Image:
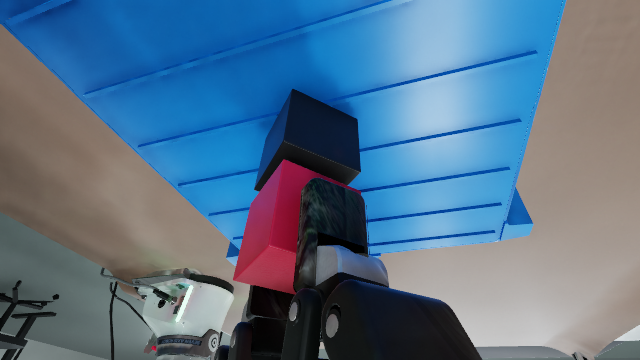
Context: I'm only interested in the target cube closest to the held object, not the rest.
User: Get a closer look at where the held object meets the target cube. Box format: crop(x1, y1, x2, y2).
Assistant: crop(230, 90, 410, 270)
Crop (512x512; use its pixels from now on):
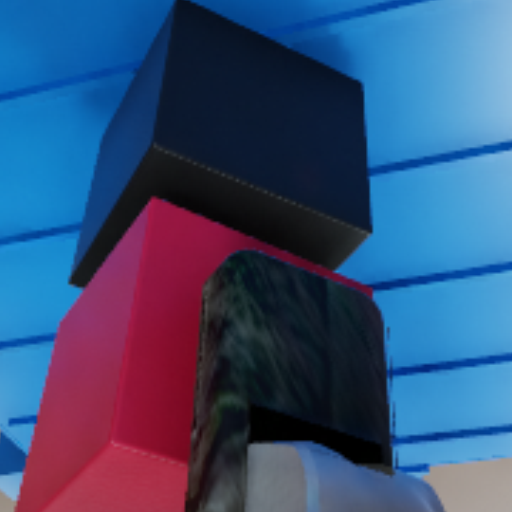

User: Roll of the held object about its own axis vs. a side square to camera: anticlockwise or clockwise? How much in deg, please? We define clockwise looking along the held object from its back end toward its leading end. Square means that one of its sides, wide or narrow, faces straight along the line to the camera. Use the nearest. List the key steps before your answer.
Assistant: Across its leading end, its midline runs from [101, 264] to [308, 342]
Square to the camera, that would run from [92, 293] to [325, 317]
So it's rolled about 24° clockwise
So: Clockwise, 24°

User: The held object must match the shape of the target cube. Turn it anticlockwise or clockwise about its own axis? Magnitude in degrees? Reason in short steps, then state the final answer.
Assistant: Across its leading end, its midline runs from [101, 264] to [308, 342]
Matched to the target cube, that would run from [99, 266] to [310, 340]
So it's rolled about 2° clockwise
So: Anticlockwise, 2°

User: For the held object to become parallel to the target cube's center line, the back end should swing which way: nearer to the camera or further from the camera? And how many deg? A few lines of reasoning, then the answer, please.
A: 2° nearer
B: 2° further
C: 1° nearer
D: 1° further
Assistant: Leading end at [209, 305]
10 mm back along its center line: [203, 362]
If it were straight, that would be at [204, 361]
The difference has a component of 1.0 px further from the camera
At about 3.85 px/mm, that's 1.0 / 3.85 = 0.3 mm
Its back end leans asin(0.3 / 10) = 2° that way, so its leading end points nearer to the camera
So: A

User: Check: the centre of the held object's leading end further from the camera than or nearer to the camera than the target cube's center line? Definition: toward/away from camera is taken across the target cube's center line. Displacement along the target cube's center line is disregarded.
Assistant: Further

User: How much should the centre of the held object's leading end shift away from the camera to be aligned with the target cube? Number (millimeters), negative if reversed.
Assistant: -2.5

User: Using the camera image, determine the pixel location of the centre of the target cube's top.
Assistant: [213, 261]

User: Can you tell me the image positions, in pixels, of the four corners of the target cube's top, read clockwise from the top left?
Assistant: [151, 142], [375, 233], [260, 351], [65, 285]

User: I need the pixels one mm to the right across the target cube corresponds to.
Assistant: 6.5

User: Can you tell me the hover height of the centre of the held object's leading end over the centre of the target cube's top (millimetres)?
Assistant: 6.6 mm

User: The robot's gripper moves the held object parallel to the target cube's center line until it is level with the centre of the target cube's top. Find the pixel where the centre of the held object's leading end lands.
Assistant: [212, 271]
